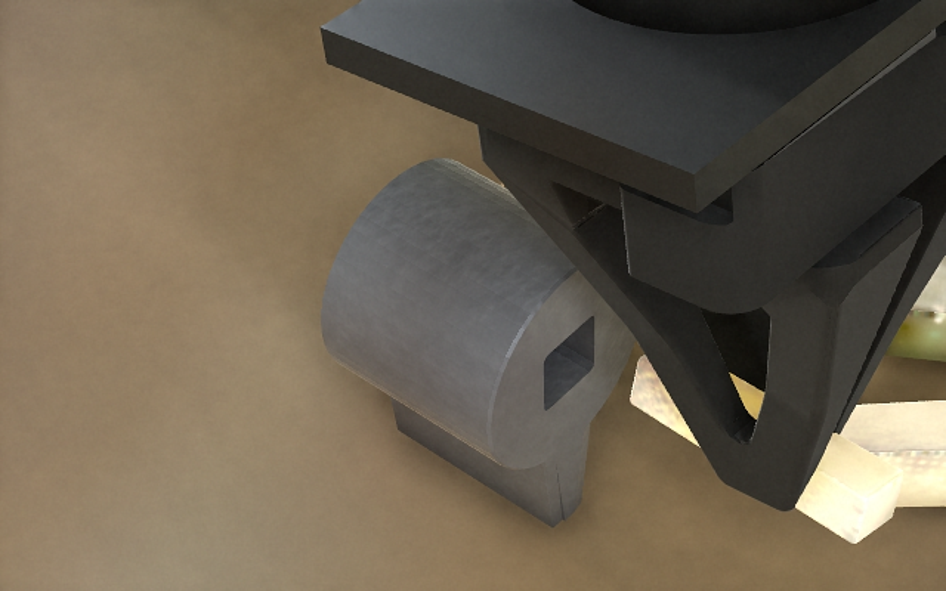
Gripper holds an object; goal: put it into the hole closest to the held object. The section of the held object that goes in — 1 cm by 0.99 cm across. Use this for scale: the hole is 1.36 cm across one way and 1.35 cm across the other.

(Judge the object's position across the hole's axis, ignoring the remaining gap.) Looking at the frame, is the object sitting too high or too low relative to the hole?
Too high
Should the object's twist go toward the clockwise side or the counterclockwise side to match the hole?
counterclockwise
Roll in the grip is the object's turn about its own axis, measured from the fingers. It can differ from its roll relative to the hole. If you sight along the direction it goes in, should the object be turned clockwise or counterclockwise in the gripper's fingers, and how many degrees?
Counterclockwise, 11 degrees
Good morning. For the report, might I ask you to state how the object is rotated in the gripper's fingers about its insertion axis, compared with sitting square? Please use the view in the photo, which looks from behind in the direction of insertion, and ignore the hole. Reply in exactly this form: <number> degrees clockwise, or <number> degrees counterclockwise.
11 degrees clockwise
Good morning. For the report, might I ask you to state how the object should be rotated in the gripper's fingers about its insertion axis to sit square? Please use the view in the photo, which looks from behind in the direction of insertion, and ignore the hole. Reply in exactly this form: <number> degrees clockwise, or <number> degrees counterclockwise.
11 degrees counterclockwise
